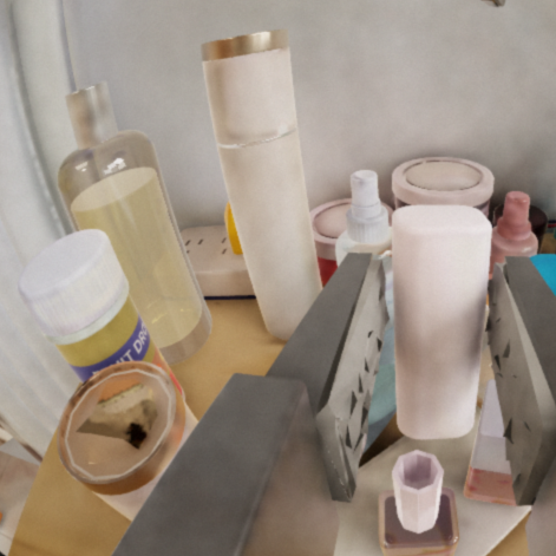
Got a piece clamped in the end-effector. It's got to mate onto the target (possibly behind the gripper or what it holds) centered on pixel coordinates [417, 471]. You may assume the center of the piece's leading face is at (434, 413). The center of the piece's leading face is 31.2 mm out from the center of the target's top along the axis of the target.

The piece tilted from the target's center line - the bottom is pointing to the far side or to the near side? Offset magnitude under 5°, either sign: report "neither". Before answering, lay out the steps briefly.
If it were straight, the piece would be seen about 33° from end-on
It's seen about 47° from end-on
Its tail end leans 47 - 33 = 14° to the far side, so its bottom points to the near side
Final answer: near side
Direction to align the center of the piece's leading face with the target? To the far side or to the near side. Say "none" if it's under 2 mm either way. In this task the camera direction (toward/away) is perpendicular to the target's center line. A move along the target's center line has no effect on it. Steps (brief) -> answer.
Bottom at (434, 413), target at (417, 471)
Gap along the axis ≈ 31.2 mm
Pushed straight on, it lands at (431, 472)
Its miss has a component of 0.8 px to the near side
Scale that way ≈ 3.14 px/mm
Offset = 0.8 / 3.14 = 0.3 mm
Final answer: none
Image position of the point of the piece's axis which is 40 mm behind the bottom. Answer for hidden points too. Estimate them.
(439, 234)
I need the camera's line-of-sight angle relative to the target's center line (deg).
25°
